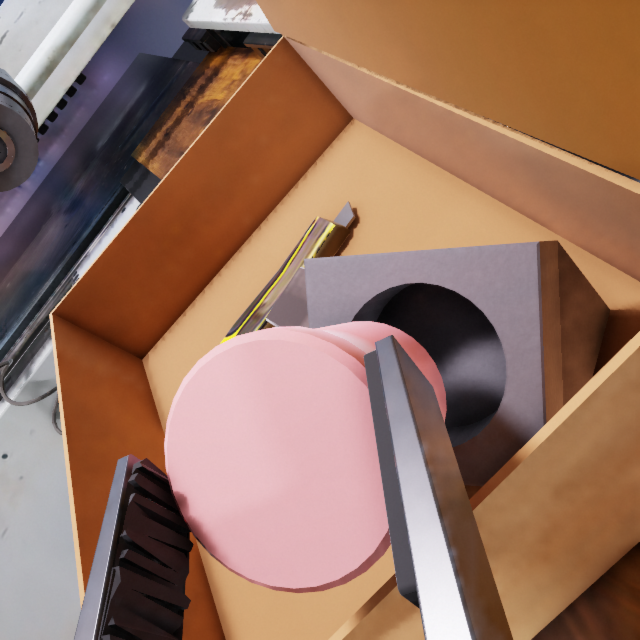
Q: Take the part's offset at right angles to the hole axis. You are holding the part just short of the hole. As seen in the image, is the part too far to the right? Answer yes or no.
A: No
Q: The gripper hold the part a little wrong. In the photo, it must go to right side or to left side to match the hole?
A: Right side
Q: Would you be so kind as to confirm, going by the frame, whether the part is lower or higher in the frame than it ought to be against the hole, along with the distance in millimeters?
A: Lower, 12 mm
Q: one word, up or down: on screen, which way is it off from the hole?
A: down
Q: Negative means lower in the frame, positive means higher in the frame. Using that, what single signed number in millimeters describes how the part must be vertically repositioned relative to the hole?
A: +12 mm
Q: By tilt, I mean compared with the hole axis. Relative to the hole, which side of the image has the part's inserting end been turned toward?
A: Left
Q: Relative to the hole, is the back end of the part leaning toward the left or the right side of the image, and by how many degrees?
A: Toward the right side, 6 degrees
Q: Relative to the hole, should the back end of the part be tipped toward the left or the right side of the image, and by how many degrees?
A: Toward the left side, 6 degrees
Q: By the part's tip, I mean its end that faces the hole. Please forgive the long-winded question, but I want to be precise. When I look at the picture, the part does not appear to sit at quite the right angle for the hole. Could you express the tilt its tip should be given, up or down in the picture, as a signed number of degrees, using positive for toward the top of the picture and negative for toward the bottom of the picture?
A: +3°
